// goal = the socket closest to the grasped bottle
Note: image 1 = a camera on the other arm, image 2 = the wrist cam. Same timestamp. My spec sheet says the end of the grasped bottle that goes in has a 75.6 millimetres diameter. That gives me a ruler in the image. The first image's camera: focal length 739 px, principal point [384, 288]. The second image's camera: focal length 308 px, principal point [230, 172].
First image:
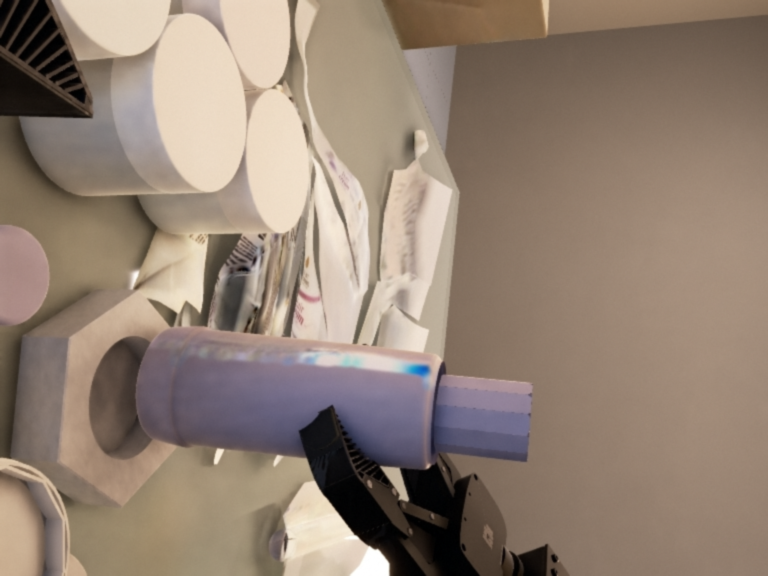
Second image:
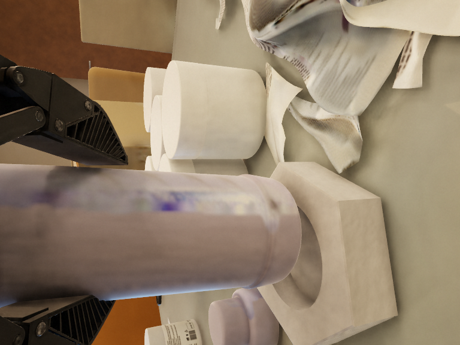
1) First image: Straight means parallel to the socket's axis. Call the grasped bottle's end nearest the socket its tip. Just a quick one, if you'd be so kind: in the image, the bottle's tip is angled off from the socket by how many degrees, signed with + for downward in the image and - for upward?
-2.4°

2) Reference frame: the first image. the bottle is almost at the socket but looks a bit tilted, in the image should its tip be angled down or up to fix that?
its tip should be angled down.

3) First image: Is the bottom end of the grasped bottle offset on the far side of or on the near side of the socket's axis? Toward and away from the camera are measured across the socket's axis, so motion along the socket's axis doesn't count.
Far side

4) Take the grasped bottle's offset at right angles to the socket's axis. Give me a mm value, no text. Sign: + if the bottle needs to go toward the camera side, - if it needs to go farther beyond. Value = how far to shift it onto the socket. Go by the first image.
15.4

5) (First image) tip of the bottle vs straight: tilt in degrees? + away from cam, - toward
-6.4°

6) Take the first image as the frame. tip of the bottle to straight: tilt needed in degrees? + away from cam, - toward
+6.4°

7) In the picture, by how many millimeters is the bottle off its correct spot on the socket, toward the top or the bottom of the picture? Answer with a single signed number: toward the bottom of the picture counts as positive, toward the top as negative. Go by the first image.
-10.2 mm

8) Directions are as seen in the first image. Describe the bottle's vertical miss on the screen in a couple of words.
Too far up
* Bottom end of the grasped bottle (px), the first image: [162, 382]
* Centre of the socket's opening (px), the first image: [131, 397]
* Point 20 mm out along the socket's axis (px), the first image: [158, 399]
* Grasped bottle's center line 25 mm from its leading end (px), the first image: [198, 386]
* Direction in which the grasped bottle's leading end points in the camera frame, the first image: [-0.98, -0.07, 0.21]
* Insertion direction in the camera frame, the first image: [-0.95, -0.01, 0.31]
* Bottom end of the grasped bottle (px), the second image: [271, 229]
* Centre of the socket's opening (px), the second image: [288, 253]
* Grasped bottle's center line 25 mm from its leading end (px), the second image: [241, 229]
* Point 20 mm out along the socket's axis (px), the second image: [263, 257]
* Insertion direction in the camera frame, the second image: [0.93, -0.02, 0.38]
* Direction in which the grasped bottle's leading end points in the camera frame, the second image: [0.89, 0.07, 0.45]
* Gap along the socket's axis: 11.1 mm
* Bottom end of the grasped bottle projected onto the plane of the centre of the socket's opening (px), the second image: [285, 227]
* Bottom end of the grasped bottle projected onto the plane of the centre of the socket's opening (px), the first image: [147, 381]

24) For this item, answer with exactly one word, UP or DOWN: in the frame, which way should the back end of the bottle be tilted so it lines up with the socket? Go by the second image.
DOWN

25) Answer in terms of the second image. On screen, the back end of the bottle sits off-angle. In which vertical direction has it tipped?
Up
